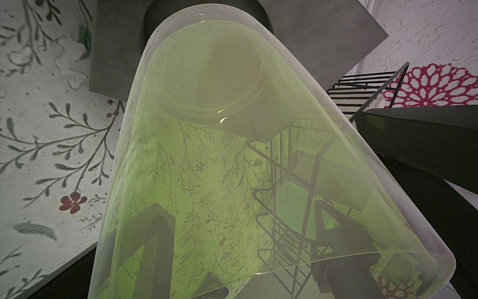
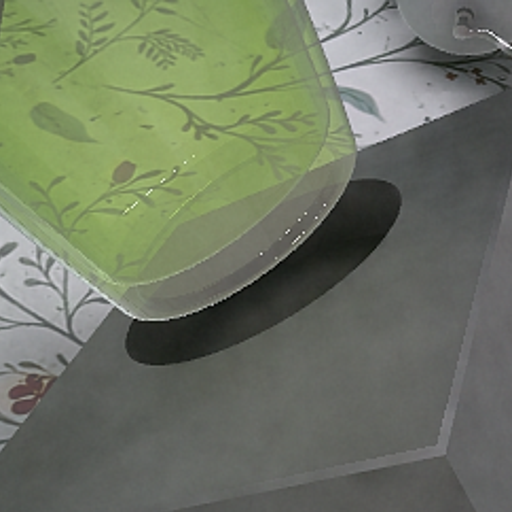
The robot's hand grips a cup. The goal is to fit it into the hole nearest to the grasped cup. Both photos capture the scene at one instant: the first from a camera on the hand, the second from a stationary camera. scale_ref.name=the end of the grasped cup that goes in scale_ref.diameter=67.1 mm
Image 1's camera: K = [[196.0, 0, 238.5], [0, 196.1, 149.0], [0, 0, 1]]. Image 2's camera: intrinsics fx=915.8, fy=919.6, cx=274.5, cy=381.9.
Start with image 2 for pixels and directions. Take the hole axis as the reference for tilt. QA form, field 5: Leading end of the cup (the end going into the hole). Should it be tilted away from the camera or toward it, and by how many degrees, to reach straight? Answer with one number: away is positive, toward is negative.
-5.8°
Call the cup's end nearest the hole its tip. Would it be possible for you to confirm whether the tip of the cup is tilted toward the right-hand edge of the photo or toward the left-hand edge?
It is tilted toward the right-hand edge.
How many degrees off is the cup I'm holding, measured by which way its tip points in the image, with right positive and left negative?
5.4°
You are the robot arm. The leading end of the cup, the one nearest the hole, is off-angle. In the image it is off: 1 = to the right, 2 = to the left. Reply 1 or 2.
1
